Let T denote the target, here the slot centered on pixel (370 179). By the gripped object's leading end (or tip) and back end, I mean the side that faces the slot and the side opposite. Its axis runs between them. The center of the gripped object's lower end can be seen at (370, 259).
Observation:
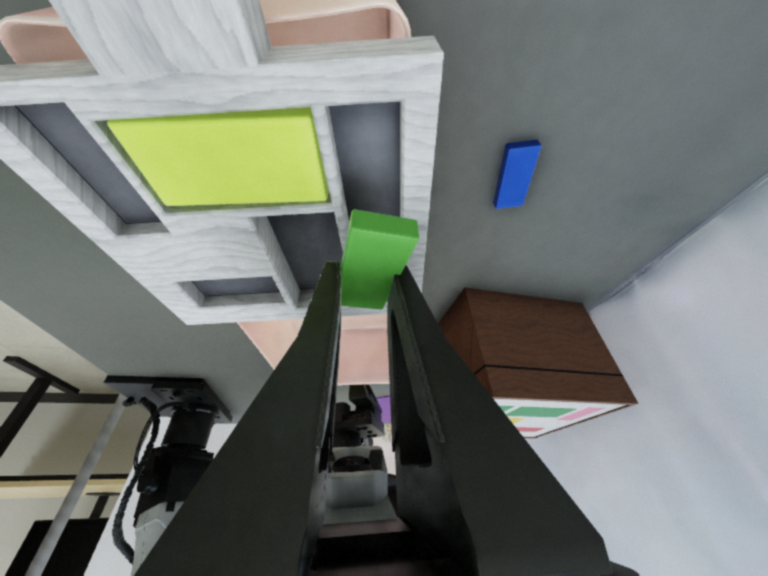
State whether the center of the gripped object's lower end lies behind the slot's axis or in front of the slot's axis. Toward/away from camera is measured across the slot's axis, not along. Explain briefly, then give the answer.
Leading end at (370, 259), slot at (370, 179)
Gap along the axis ≈ 20.2 mm
Pushed straight in, it lands at (369, 221)
Its miss has a component of 41.4 px away from the viewer
Scale that way ≈ 2.37 px/mm
Offset = 41.4 / 2.37 = 17.5 mm
Answer: behind
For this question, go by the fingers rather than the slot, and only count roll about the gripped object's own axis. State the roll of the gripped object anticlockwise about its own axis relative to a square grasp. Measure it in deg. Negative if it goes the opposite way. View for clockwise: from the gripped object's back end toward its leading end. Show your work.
Across its leading end, its midline runs from (342, 255) to (397, 263)
Square in the fingers, that would run from (342, 257) to (398, 261)
So it's rolled about 7° clockwise
Answer: -7
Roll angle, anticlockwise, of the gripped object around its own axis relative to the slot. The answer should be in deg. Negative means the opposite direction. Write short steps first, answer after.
Across its leading end, its midline runs from (342, 255) to (397, 263)
Matched to the slot, that would run from (342, 260) to (398, 258)
So it's rolled about 16° clockwise
Answer: -16
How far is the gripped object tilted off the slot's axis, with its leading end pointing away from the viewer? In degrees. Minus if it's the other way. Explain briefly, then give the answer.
Leading end at (370, 259)
10 mm back along its center line: (370, 284)
If it were straight, that would be at (370, 282)
The difference has a component of 2.2 px away from the viewer
At about 1.97 px/mm, that's 2.2 / 1.97 = 1.1 mm
Its back end leans asin(1.1 / 10) = 6° that way, so its leading end points toward the viewer
Answer: -6
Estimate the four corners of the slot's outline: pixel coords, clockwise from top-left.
(323, 105), (403, 100), (402, 230), (347, 233)
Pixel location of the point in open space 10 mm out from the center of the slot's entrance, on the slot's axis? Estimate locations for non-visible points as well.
(370, 197)
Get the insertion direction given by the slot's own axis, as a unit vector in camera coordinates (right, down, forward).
[-0.04, -0.79, 0.62]
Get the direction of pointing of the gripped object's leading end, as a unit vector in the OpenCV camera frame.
[-0.02, -0.85, 0.53]
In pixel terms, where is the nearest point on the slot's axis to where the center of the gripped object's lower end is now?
(370, 217)
